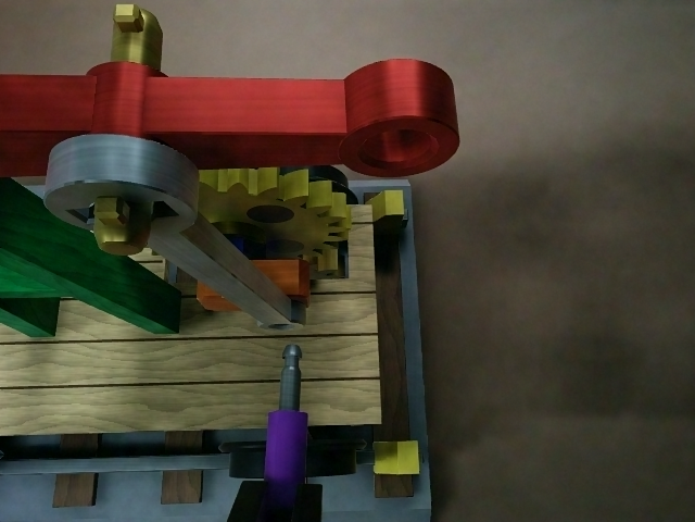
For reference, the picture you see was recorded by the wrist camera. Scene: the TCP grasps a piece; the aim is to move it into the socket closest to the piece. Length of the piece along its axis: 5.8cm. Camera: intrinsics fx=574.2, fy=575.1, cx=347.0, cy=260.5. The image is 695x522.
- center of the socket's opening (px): (281, 326)
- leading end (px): (292, 346)
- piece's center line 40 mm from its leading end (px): (284, 489)
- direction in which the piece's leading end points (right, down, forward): [0.02, -0.92, 0.40]
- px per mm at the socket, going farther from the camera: 0.6
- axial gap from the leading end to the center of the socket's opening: 6 mm
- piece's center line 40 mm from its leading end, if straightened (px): (293, 488)
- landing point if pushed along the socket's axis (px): (292, 325)
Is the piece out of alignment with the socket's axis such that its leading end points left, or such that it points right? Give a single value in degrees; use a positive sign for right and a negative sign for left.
+3
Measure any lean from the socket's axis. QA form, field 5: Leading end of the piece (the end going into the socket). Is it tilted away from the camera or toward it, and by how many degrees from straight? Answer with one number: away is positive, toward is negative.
6°
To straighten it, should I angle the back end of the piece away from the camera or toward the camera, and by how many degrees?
Away from the camera, 6 degrees
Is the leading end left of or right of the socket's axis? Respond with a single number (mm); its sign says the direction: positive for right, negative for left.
+3
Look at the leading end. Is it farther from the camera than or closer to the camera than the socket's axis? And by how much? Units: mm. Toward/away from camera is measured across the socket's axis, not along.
closer, 2 mm
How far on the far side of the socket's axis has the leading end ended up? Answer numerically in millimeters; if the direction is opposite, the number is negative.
-2
